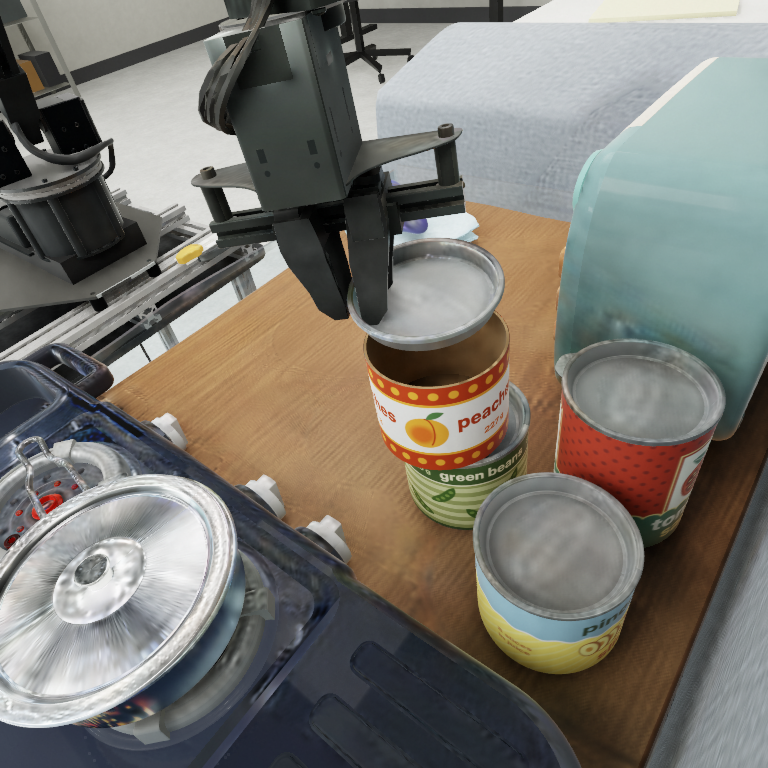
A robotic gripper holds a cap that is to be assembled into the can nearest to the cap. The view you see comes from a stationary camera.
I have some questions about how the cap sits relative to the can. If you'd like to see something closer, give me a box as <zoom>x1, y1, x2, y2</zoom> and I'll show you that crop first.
<zoom>260, 200, 560, 500</zoom>
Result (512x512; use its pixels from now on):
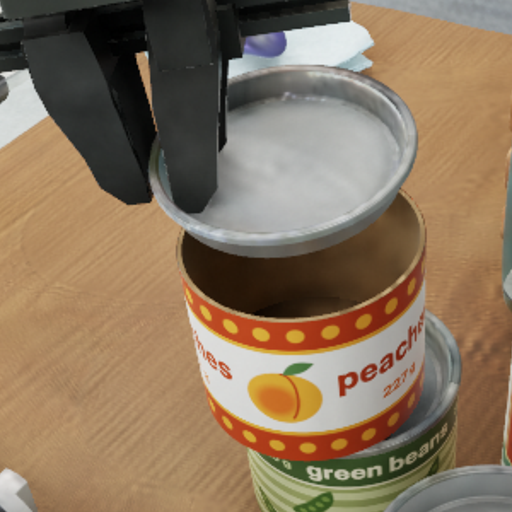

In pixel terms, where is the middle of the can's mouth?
(298, 236)

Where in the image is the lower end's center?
(283, 172)

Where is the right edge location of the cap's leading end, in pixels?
(404, 154)

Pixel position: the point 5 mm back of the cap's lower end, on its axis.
(281, 157)

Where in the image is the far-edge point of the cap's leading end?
(276, 101)

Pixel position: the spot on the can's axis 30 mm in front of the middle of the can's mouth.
(288, 139)

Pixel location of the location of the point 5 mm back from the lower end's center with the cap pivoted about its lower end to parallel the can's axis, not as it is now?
(282, 156)

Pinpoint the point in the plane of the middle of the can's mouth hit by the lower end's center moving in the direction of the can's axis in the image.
(290, 229)

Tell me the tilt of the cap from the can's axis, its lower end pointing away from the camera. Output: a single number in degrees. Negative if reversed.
5

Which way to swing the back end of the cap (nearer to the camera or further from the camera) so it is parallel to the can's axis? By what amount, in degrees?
5° further

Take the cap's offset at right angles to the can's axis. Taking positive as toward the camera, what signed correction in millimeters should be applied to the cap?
+3.2 mm

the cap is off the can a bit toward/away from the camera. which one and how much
away, 3.2 mm

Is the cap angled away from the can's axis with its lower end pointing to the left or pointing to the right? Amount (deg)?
2° right

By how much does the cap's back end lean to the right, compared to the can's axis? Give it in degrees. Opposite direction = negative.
-2
